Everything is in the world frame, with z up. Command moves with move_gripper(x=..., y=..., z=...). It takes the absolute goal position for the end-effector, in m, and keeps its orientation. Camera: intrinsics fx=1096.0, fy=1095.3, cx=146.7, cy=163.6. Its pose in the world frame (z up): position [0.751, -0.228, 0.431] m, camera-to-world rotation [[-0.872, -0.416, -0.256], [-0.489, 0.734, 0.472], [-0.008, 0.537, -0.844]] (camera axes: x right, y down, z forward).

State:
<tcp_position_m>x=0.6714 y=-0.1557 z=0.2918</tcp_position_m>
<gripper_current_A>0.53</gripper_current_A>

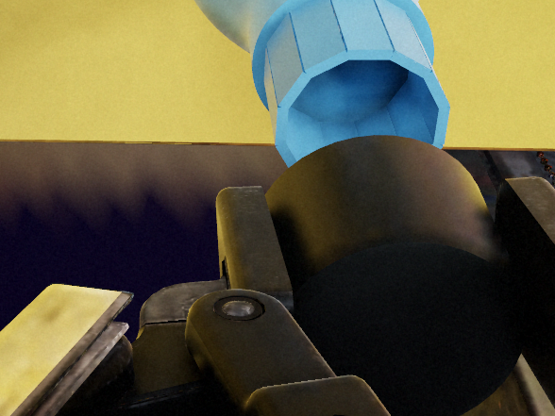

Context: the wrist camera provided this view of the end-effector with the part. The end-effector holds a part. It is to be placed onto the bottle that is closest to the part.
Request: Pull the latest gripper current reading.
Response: 0.53 A
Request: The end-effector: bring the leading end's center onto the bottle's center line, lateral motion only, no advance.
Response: move_gripper(x=0.6700, y=-0.1600, z=0.2918)
